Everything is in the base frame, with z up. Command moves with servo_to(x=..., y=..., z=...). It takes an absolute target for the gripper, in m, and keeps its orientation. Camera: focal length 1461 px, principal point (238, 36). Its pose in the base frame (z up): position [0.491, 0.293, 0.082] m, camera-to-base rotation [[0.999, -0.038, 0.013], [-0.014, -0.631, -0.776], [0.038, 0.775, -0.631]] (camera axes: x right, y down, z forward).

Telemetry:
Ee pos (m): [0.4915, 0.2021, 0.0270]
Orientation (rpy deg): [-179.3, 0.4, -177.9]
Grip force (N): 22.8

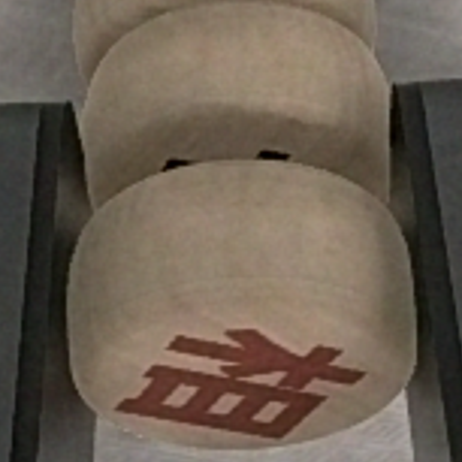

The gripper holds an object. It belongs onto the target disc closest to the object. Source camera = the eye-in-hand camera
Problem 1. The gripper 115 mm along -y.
servo_to(x=0.4915, y=0.0871, z=0.0270)

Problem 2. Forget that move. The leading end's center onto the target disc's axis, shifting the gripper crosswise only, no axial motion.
servo_to(x=0.4919, y=0.1996, z=0.0270)
